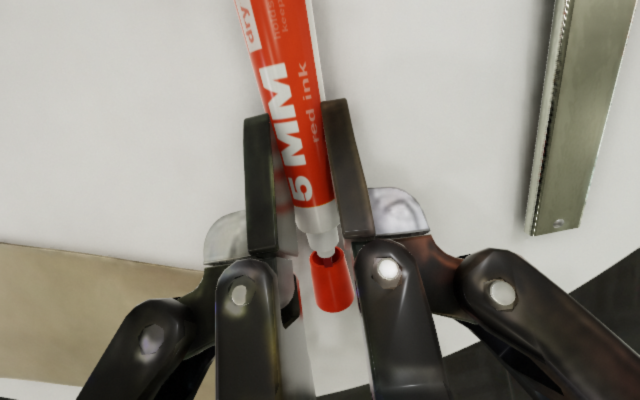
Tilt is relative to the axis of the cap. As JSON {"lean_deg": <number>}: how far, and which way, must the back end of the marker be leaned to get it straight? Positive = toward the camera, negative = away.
{"lean_deg": -3}
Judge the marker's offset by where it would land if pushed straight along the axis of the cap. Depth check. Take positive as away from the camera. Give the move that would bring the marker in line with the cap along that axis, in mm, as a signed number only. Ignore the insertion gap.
+6.4
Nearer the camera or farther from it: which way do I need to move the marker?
Farther from it.
